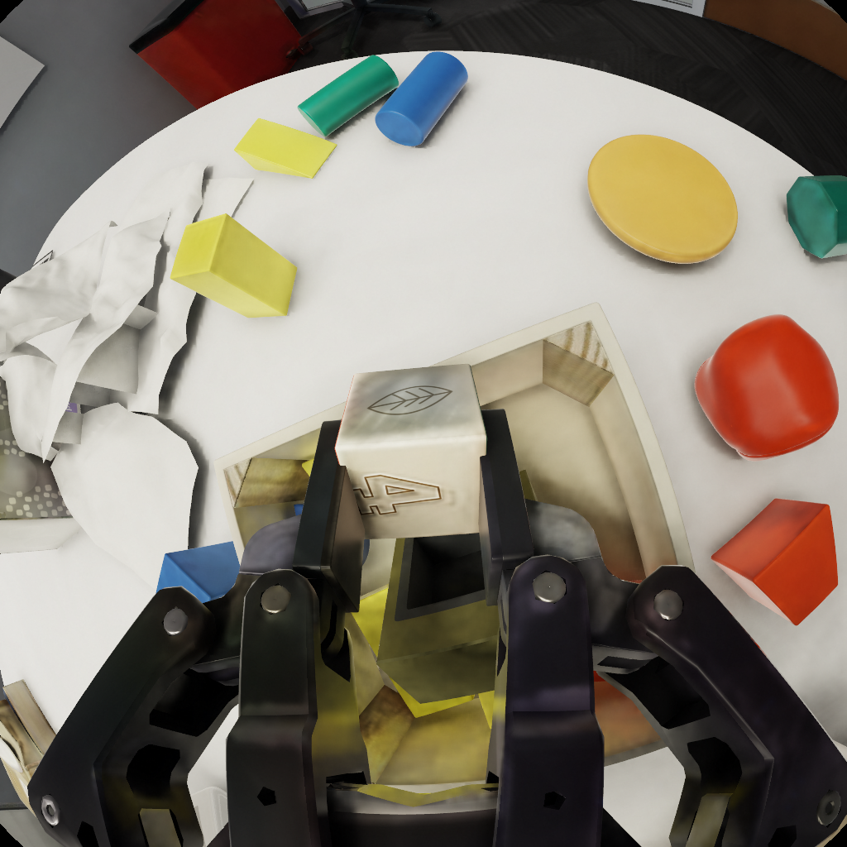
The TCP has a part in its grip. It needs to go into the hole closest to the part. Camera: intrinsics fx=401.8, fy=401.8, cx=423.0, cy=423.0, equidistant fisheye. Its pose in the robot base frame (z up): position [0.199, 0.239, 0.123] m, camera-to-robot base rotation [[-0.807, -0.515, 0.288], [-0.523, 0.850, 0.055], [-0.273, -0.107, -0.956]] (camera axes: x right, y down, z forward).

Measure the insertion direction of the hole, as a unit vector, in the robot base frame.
[-0.67, 0.50, -0.55]
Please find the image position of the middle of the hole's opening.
x=458, y=555
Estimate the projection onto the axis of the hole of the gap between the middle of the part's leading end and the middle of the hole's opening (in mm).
25.6 mm
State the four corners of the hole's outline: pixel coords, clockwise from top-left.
x=414, y=535, x=503, y=504, x=517, y=578, x=406, y=610
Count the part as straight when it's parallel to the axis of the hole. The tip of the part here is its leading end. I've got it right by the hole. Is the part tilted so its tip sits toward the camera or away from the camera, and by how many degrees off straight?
Tip away from the camera, 18°
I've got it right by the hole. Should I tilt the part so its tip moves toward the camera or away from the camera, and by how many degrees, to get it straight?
Tip toward the camera, 18°
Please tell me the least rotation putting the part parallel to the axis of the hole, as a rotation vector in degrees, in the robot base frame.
[-2, 16, 17]
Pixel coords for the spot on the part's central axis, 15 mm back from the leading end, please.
x=416, y=450
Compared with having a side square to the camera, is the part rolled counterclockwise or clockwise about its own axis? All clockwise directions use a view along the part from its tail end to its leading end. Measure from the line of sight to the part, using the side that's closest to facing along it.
clockwise
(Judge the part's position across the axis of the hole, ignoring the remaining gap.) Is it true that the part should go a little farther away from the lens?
Yes
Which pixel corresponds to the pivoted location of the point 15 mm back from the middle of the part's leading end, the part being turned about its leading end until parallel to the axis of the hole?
x=395, y=448
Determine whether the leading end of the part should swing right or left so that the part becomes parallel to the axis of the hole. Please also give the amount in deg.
right, 16°
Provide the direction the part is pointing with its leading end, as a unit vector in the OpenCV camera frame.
[0.09, 0.81, 0.58]
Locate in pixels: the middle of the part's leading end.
x=421, y=494
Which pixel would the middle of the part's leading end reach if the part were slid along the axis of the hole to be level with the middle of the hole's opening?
x=459, y=558
